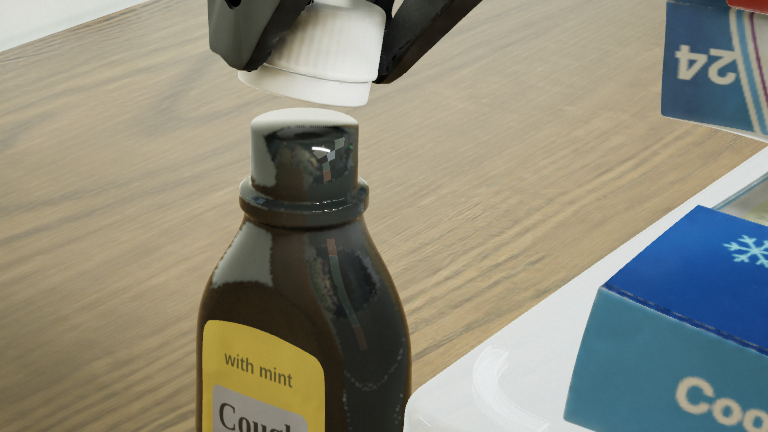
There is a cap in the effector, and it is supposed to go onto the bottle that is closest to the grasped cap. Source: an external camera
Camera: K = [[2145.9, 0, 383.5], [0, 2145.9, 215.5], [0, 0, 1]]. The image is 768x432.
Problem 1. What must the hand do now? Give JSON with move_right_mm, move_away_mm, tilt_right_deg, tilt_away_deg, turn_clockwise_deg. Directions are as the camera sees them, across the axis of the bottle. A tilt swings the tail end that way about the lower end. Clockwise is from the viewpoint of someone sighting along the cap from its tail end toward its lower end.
{"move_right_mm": 0.6, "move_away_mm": 0.8, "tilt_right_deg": -12, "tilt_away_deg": -9, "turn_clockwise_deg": 0}
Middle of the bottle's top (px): [304, 125]
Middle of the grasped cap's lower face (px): [302, 90]
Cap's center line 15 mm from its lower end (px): [316, 24]
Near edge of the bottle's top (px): [304, 143]
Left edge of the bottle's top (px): [249, 124]
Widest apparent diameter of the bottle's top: 108 px
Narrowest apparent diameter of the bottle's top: 36 px
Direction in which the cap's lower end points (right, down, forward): [-0.21, 0.95, 0.21]
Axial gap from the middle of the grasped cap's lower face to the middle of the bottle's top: 8.2 mm
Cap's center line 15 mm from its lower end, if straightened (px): [302, 24]
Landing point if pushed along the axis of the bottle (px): [301, 126]
